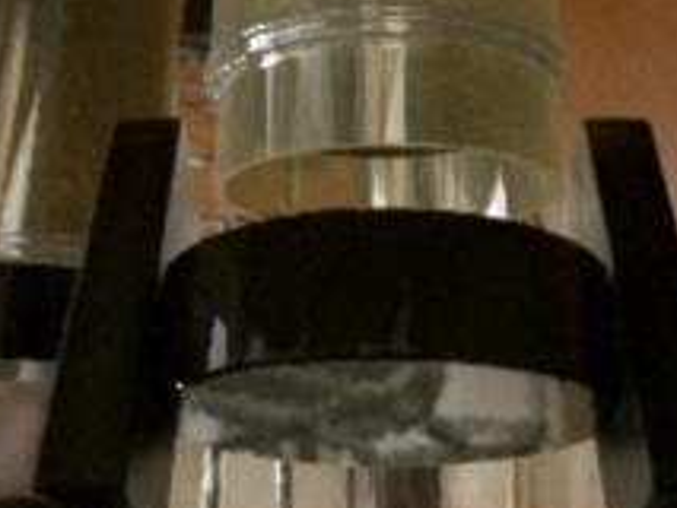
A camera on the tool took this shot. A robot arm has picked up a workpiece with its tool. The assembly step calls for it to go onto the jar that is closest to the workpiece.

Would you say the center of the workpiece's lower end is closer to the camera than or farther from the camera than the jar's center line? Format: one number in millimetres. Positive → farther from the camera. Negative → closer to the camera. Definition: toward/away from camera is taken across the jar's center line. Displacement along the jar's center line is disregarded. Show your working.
Leading end at (385, 290), jar at (387, 194)
Gap along the axis ≈ 12.2 mm
Pushed straight on, it lands at (384, 171)
Its miss has a component of 23.0 px closer to the camera
Scale that way ≈ 2.37 px/mm
Offset = 23.0 / 2.37 = 9.7 mm
Answer: -9.7

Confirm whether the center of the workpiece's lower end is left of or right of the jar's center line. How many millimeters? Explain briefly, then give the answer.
Leading end at (385, 290), jar at (387, 194)
Gap along the axis ≈ 12.2 mm
Pushed straight on, it lands at (384, 171)
Its miss has a component of 2.9 px left
Scale that way ≈ 8.96 px/mm
Offset = 2.9 / 8.96 = 0.3 mm
Answer: left, 0.3 mm

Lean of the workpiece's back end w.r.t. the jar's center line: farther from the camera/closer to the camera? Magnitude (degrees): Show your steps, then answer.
If it were straight, the workpiece would be seen about 80° from end-on
It's seen about 72° from end-on
Its back end leans 80 - 72 = 8° closer to the camera, so its leading end points farther from the camera
Answer: closer, 8 degrees

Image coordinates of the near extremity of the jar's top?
(387, 142)

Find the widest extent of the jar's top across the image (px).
353 px

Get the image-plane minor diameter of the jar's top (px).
91 px

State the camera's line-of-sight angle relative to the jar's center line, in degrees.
76 degrees

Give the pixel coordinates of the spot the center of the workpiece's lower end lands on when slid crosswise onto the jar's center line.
(389, 306)

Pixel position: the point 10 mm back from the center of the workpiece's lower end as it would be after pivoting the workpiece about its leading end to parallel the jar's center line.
(387, 399)
